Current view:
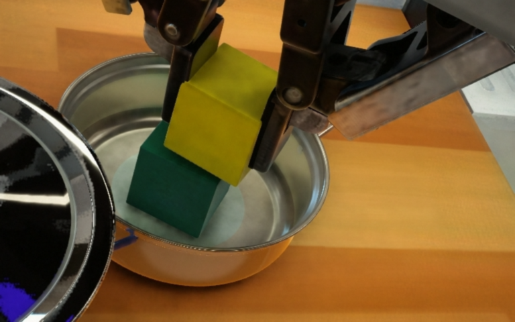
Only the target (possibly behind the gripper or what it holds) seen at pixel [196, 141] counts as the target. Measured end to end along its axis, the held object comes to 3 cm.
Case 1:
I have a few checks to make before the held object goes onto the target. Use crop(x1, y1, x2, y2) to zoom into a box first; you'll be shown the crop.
crop(100, 20, 330, 250)
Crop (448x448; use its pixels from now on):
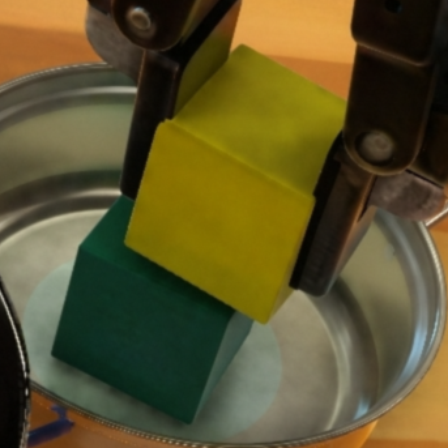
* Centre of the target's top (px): (187, 236)
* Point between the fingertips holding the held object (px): (238, 217)
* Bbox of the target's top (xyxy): [77, 158, 290, 321]
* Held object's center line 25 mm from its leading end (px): (268, 138)
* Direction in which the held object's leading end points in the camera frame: [-0.28, 0.70, 0.66]
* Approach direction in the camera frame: [-0.28, 0.69, 0.66]
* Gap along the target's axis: 3.6 mm
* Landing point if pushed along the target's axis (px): (226, 257)
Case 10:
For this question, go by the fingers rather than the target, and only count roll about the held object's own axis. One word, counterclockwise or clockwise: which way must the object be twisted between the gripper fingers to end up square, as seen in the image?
counterclockwise
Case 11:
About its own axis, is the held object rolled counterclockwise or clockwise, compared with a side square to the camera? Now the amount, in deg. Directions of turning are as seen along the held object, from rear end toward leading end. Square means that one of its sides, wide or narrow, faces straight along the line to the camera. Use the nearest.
Clockwise, 15.7 deg
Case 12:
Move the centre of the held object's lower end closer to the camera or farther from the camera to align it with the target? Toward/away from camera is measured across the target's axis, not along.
Farther
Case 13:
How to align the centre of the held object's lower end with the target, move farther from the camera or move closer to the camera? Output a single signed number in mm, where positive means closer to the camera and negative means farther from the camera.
-2.1
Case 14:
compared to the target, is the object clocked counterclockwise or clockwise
clockwise
